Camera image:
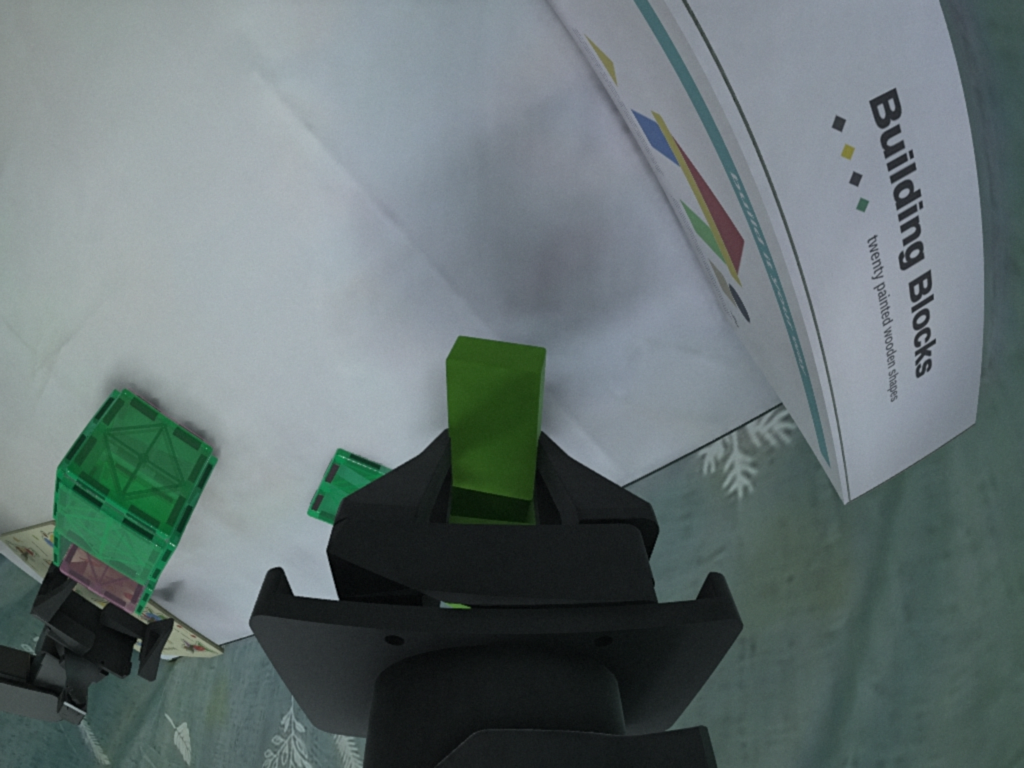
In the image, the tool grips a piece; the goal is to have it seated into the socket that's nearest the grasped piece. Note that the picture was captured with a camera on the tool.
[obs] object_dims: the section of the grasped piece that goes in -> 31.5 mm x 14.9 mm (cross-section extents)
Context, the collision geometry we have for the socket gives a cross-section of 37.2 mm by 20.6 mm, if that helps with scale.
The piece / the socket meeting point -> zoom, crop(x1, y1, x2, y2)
crop(380, 300, 700, 620)
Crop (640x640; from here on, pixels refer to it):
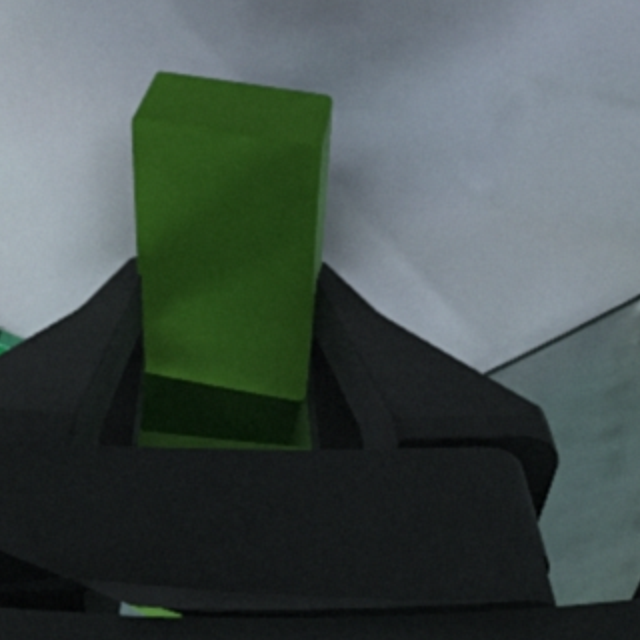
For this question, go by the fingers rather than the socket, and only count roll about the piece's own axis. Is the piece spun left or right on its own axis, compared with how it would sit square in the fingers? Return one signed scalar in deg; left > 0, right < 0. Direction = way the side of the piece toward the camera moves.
12
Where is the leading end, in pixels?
(230, 359)
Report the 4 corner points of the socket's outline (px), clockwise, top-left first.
(145, 357), (310, 375), (316, 448), (139, 430)
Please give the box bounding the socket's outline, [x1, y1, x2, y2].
[139, 357, 316, 448]
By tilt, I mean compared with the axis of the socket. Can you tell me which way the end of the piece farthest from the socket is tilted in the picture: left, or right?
Left
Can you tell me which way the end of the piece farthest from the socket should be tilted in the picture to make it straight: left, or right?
Right
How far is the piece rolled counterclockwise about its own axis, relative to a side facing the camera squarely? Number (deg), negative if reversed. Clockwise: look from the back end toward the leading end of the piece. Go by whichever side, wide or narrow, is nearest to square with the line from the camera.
-8
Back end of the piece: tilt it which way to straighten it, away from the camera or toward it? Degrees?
Away from the camera, 2°
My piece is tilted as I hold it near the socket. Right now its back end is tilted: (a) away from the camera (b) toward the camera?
b
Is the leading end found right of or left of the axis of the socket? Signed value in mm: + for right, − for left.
-2
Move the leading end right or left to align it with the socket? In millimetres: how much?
right, 2 mm
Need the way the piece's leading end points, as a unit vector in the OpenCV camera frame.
[-0.07, 0.79, 0.61]
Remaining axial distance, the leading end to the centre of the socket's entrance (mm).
24 mm
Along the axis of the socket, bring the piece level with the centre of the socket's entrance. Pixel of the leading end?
(211, 435)
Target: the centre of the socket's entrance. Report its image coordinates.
(228, 402)
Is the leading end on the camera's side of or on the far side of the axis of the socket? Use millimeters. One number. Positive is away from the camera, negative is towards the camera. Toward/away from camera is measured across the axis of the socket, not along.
-10
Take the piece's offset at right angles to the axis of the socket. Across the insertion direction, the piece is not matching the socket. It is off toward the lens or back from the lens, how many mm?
Toward the lens, 10 mm.
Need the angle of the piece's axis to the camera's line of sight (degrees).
42°
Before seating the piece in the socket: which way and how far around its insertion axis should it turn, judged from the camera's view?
counterclockwise 11°
